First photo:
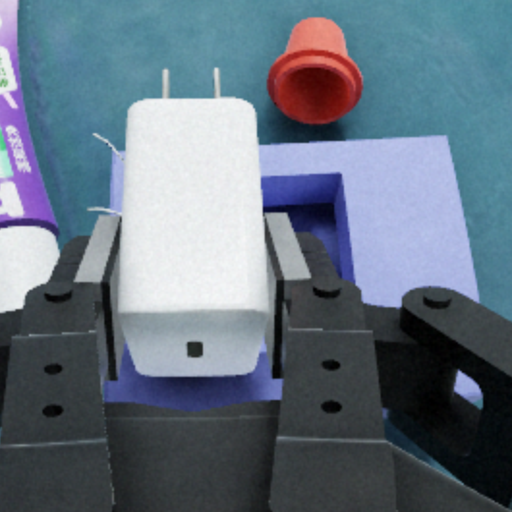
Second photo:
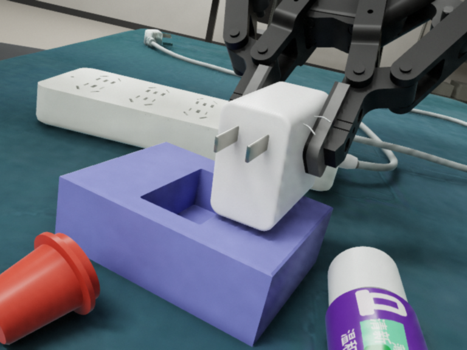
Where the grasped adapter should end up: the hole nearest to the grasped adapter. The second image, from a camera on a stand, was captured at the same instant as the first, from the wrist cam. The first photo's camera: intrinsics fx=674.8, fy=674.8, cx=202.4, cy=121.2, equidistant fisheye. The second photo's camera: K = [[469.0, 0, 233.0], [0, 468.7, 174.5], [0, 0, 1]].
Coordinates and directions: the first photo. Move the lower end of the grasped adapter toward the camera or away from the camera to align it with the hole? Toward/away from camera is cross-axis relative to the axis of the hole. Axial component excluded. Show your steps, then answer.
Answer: The first photo: leading end at (194, 286), hole at (297, 258)
The second photo: leading end at (264, 201), hole at (200, 193)
Let g be the gap along the axis, d the offset away from the first photo's camera, and s the offset to the right in the first photo
s ≈ -27.8 mm
In the first photo it looks -12.8 mm out along the axis: 0.35 g + 0.92 d + 0.2 s = -12.8
In the second photo it looks 2.1 mm out along the axis: 0.91 g - 0.36 d + 0.21 s = 2.1
Solving: g = 4.9 mm, d = -9.7 mm
Final answer: away

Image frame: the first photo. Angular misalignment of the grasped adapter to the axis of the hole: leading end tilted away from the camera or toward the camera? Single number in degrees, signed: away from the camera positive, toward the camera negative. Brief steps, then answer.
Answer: If it were straight, the grasped adapter would be seen about 18° from end-on
It's seen about 22° from end-on
Its top leans 22 - 18 = 4° away from the camera, so its leading end points toward the camera
Final answer: -4

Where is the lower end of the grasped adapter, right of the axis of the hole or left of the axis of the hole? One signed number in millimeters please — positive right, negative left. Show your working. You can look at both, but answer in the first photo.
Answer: Leading end at (194, 286), hole at (297, 258)
Gap along the axis ≈ 4.8 mm
Pushed straight in, it lands at (195, 291)
Its miss has a component of 101.1 px left
Scale that way ≈ 3.63 px/mm
Offset = 101.1 / 3.63 = 27.9 mm
Final answer: -27.9

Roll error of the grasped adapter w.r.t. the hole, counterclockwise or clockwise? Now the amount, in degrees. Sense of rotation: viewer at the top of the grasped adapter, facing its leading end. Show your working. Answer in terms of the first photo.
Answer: Across its leading end, its midline runs from (146, 286) to (243, 285)
Matched to the hole, that would run from (146, 286) to (243, 285)
So it's rolled about 0°
Final answer: 0°
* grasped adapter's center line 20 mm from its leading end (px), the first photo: (193, 255)
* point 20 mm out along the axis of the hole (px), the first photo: (302, 231)
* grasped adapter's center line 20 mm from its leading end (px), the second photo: (271, 161)
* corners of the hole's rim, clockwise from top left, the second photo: (139, 197), (201, 168), (253, 189), (200, 225)
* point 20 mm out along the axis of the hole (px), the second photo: (208, 153)
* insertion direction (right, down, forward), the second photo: [-0.21, 0.90, 0.37]
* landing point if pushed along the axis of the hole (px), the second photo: (261, 210)

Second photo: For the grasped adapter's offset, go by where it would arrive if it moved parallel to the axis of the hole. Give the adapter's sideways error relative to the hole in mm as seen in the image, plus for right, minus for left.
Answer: +29.3 mm

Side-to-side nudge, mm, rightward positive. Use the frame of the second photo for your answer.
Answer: -29.3 mm
